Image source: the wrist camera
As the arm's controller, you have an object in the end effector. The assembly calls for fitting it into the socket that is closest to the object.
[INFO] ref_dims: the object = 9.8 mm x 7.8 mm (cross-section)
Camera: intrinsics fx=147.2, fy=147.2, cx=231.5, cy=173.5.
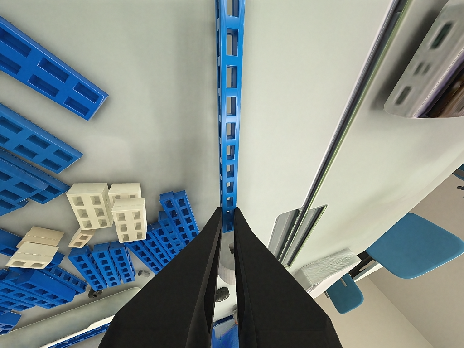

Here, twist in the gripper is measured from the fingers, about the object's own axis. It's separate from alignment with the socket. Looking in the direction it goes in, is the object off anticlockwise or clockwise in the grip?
anticlockwise
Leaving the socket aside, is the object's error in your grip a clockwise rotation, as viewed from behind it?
No
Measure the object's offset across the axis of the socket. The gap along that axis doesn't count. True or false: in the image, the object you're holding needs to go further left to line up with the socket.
False
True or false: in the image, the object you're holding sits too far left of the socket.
True
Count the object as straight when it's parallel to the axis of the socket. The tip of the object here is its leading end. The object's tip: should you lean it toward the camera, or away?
away
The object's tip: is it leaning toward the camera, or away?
toward
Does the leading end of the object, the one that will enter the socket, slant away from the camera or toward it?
toward
